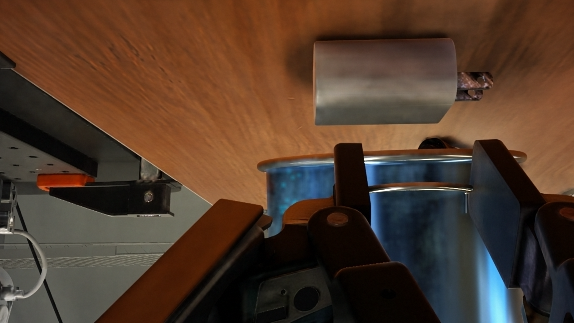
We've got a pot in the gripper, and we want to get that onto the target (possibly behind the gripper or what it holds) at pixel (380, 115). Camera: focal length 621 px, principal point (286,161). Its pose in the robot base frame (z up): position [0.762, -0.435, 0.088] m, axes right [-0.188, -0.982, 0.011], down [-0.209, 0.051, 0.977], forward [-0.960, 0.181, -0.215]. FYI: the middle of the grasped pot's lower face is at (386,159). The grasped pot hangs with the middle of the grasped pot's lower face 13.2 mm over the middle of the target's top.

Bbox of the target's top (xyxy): [313, 101, 457, 128]
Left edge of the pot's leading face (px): (257,163)
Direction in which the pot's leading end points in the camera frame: [-0.03, -1.00, 0.06]
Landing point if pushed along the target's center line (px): (385,124)
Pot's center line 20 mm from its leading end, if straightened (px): (389,212)
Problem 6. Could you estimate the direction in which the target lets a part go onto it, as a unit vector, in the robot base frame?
[0.00, 0.00, -1.00]
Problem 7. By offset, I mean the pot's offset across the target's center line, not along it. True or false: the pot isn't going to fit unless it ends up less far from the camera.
True
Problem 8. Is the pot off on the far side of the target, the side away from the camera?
Yes
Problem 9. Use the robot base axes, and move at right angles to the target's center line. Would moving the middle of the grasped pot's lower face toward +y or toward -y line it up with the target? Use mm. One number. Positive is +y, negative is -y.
1
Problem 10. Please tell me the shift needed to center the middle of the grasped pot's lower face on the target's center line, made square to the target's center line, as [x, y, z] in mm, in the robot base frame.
[12.4, 1.4, 0.0]
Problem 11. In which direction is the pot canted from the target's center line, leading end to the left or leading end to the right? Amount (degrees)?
Right, 1°
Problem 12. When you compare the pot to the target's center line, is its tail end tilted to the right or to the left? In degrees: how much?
Left, 1°
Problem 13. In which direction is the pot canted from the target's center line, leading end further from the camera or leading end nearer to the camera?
Nearer
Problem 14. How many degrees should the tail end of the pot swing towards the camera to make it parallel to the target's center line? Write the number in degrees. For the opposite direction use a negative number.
9
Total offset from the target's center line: 13 mm
